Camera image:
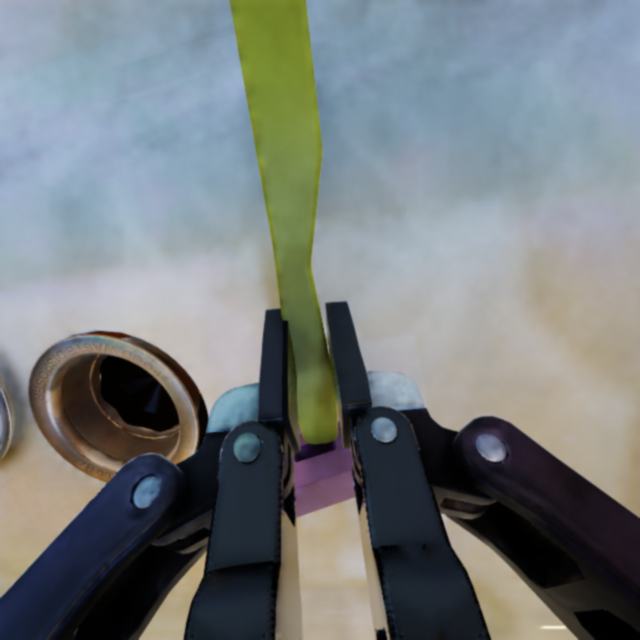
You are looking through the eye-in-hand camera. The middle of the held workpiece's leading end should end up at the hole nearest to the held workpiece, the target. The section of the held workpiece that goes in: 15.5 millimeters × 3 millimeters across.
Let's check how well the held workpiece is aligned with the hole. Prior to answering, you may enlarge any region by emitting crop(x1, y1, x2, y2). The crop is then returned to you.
crop(240, 370, 370, 500)
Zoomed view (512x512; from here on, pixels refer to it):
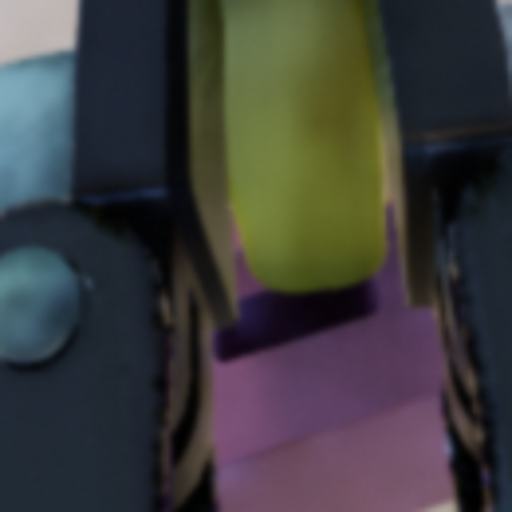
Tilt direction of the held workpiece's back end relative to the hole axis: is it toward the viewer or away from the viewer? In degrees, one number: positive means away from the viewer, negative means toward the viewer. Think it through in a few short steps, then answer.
If it were straight, the held workpiece would be seen about 30° from end-on
It's seen about 33° from end-on
Its back end leans 33 - 30 = 3° away from the viewer, so its leading end points toward the viewer
=> 3
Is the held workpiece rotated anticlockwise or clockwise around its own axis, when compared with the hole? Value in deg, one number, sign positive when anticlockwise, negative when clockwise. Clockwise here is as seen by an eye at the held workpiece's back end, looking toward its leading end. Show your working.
Across its leading end, its midline runs from (267, 287) to (374, 275)
Matched to the hole, that would run from (269, 296) to (372, 265)
So it's rolled about 11° clockwise
=> -11
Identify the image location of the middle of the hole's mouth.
(292, 310)
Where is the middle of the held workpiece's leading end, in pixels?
(321, 281)
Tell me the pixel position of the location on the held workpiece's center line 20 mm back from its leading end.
(303, 158)
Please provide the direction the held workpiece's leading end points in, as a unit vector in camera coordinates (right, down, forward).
[0.09, 0.82, 0.56]
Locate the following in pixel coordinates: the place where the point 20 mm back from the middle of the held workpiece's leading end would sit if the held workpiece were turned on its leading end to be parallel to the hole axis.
(302, 168)
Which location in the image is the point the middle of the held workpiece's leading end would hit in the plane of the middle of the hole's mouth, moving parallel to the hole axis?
(325, 309)
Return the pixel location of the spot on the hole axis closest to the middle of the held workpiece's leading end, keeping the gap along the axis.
(286, 283)
